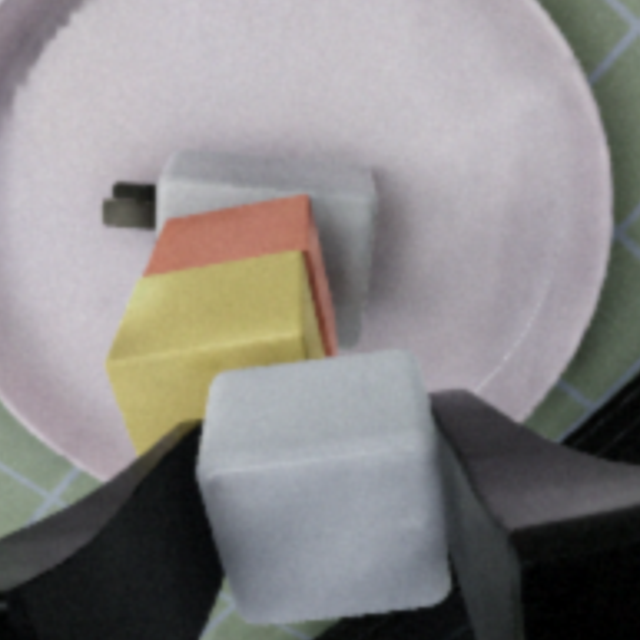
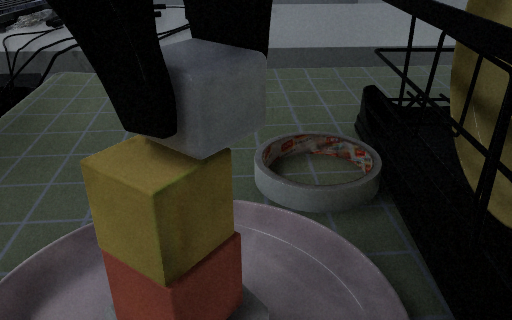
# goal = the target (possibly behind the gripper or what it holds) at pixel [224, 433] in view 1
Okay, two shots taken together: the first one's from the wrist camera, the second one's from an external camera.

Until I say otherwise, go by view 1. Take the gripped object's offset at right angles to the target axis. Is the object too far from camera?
No

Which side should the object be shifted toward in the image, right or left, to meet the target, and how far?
Left, 17.2 mm

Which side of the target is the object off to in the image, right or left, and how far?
Right, 17.2 mm

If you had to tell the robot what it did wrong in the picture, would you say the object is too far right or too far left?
I'd say it's too far right.

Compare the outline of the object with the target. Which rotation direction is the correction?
Counterclockwise
